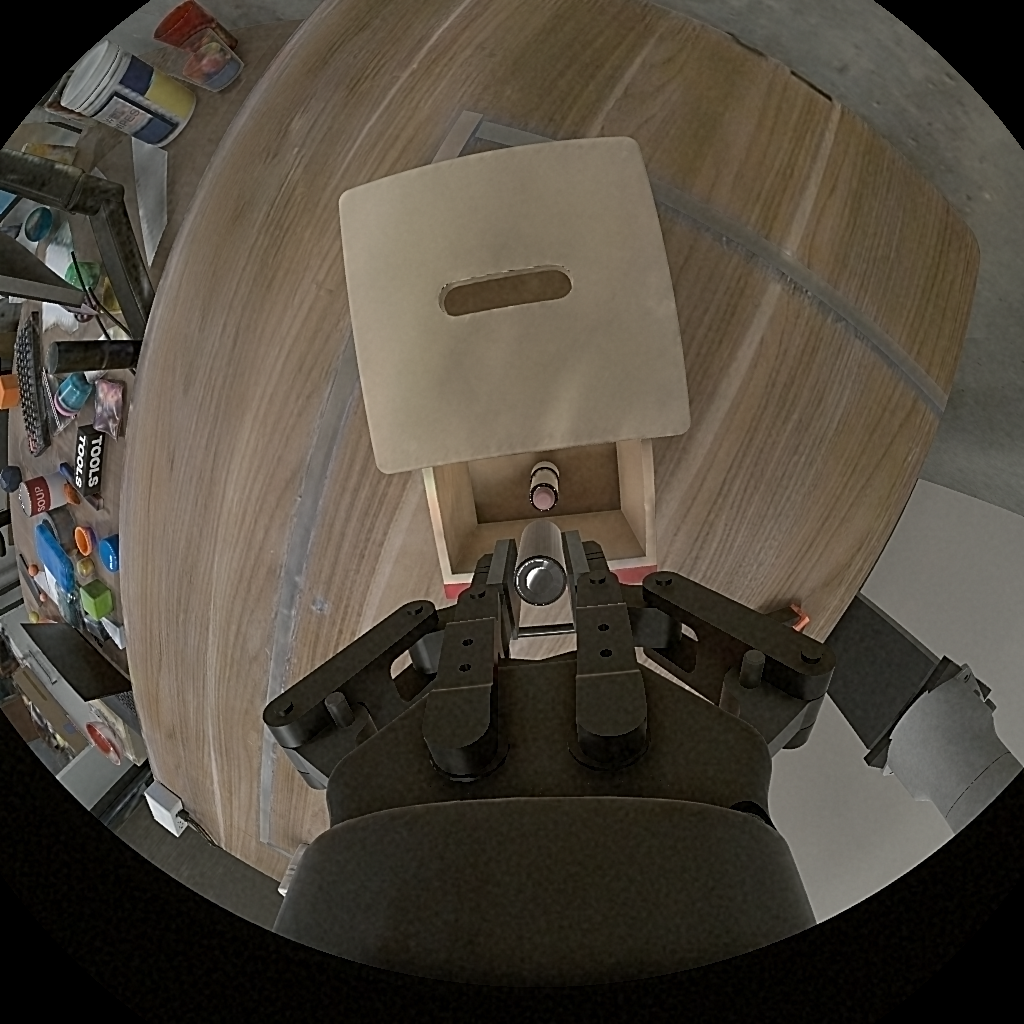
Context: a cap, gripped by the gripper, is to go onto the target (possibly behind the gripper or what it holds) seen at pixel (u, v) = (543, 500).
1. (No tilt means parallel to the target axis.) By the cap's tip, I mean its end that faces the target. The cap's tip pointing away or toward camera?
away
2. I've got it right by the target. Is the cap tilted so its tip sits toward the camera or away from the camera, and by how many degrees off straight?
Tip away from the camera, 5°
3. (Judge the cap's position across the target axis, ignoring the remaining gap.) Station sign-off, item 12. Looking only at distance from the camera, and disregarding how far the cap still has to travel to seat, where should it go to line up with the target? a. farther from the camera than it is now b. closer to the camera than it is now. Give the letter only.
b
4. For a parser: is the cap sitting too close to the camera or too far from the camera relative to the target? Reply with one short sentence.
It is too far from the camera.
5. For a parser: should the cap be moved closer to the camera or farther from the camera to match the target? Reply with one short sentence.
It should be moved closer to the camera.
